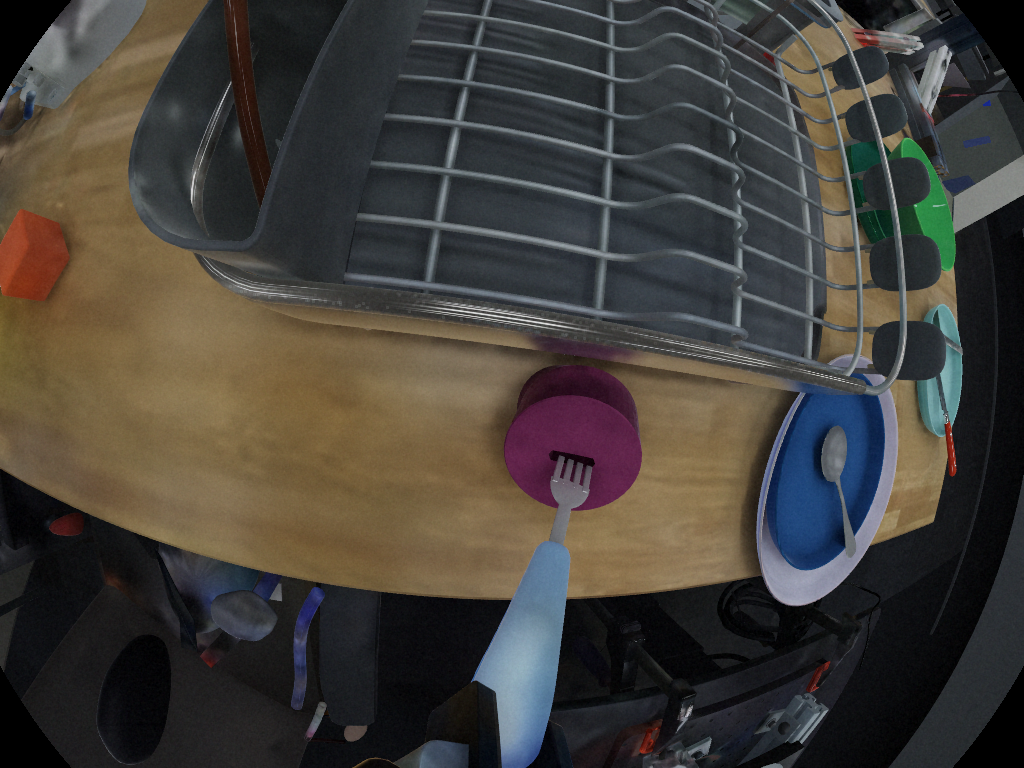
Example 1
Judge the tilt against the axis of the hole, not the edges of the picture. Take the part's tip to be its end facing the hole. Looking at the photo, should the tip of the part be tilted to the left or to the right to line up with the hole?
To the left.

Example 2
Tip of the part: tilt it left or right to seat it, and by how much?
Left by 2°

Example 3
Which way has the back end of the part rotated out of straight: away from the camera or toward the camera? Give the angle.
Away from the camera, 3°

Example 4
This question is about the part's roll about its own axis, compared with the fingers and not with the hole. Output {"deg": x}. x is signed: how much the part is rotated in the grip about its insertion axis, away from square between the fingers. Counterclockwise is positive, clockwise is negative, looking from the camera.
{"deg": 24}

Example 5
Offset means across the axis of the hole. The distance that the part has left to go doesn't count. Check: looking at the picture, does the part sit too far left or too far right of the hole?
Too far right

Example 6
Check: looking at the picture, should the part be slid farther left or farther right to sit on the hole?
Farther left
